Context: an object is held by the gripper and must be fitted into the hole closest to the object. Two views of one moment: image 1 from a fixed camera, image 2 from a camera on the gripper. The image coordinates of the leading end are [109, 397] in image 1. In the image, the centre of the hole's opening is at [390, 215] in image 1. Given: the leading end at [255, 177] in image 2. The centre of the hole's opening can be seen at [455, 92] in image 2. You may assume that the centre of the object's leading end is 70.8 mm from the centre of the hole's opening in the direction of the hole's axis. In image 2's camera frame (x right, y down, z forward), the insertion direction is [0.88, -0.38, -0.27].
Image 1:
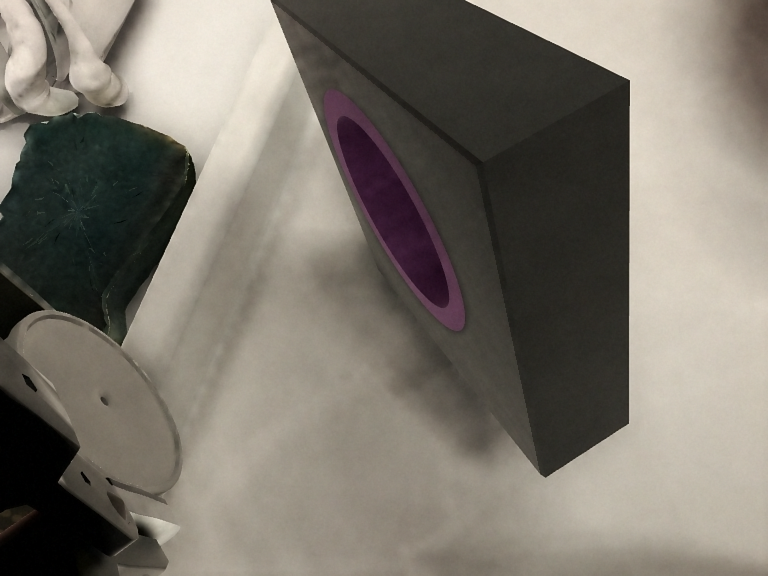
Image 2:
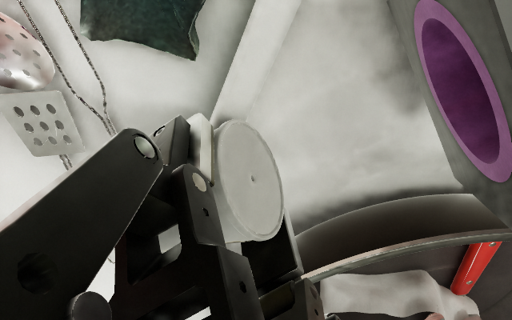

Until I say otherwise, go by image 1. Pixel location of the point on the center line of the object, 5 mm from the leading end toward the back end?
[90, 411]
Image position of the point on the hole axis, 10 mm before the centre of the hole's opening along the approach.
[351, 237]
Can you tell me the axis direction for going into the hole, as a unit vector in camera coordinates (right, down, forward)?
[0.86, -0.49, 0.14]
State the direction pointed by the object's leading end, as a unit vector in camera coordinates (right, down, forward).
[0.80, -0.59, -0.03]
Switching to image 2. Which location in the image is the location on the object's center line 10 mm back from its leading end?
[233, 184]
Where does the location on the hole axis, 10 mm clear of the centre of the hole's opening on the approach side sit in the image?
[422, 106]
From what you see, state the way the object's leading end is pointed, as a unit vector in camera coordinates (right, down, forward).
[0.85, -0.28, -0.45]
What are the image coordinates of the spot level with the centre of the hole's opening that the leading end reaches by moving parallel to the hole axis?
[452, 95]
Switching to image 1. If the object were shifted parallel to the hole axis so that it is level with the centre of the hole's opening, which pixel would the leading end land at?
[399, 233]
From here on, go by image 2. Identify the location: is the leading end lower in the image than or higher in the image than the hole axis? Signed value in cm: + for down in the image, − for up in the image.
0.04
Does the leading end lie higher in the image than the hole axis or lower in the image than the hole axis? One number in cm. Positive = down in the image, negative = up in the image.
0.04
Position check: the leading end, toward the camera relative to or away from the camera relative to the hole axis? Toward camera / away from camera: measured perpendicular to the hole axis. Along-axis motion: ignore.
Away
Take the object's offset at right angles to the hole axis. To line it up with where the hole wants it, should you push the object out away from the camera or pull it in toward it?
Pull in
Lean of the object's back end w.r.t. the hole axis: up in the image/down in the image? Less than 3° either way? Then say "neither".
Up
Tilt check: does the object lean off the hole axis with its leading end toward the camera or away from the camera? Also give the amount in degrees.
11° toward
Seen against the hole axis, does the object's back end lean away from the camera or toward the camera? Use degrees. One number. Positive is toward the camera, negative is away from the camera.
-11
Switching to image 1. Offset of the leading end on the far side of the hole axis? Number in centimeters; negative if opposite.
0.19
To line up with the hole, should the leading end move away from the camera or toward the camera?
Toward
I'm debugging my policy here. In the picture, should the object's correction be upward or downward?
Upward
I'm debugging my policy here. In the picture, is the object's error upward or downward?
Downward
